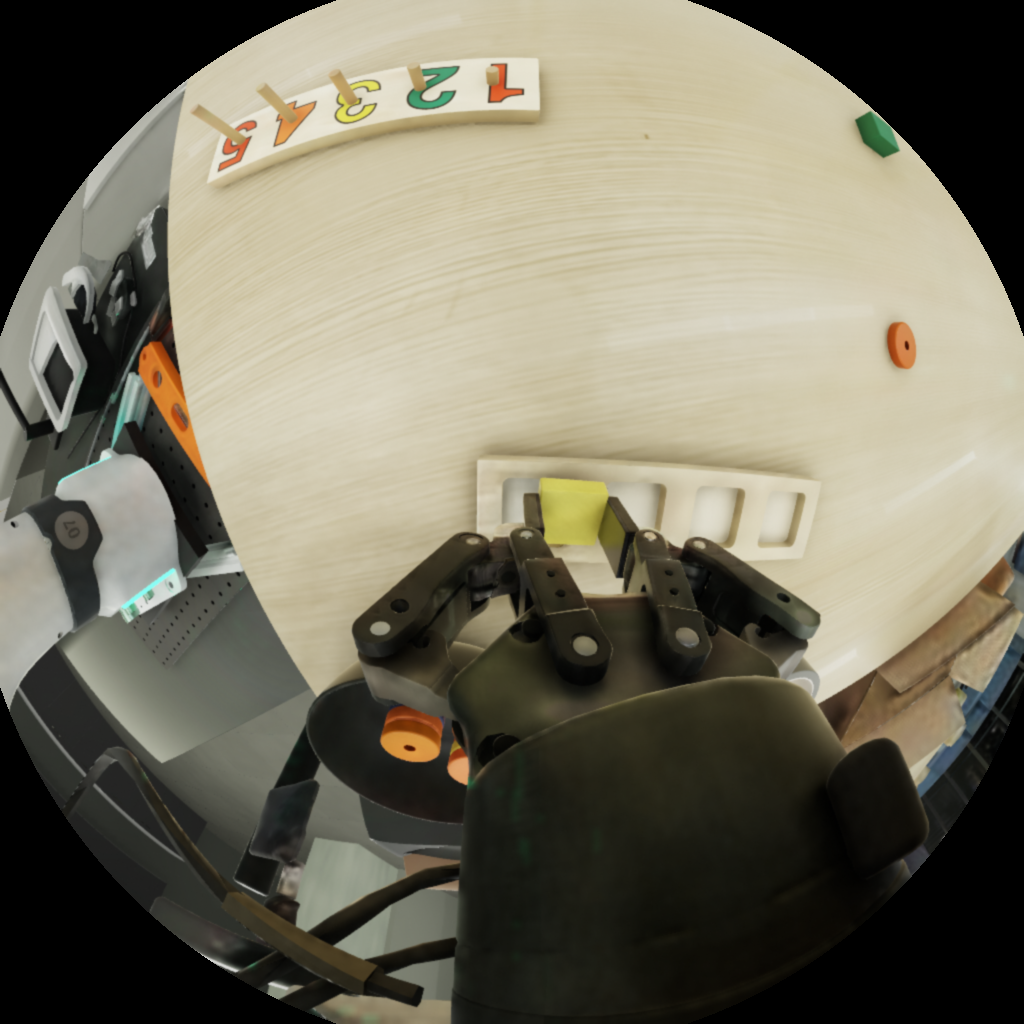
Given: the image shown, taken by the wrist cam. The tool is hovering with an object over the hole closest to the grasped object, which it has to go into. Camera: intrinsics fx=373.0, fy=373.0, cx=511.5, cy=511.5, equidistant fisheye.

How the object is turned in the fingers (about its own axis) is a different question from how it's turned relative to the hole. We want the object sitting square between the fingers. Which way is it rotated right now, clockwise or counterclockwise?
Right now it's rotated clockwise, by 2.4°.
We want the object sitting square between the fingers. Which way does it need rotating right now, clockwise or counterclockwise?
It needs rotating counterclockwise, by 2.4°.
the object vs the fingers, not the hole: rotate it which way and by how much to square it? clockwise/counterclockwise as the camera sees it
counterclockwise, 2.4°
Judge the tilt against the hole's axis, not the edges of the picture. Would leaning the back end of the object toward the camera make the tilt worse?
No
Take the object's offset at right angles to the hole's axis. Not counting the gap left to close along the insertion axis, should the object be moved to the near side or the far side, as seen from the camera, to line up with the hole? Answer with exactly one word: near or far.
far
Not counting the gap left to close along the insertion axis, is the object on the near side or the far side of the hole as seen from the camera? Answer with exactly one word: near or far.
near
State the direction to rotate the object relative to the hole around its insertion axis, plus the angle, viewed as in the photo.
counterclockwise, 2.4°
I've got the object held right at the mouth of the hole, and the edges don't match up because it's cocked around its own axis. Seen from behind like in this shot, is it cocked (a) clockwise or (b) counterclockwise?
a
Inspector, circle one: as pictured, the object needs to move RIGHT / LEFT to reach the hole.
Left
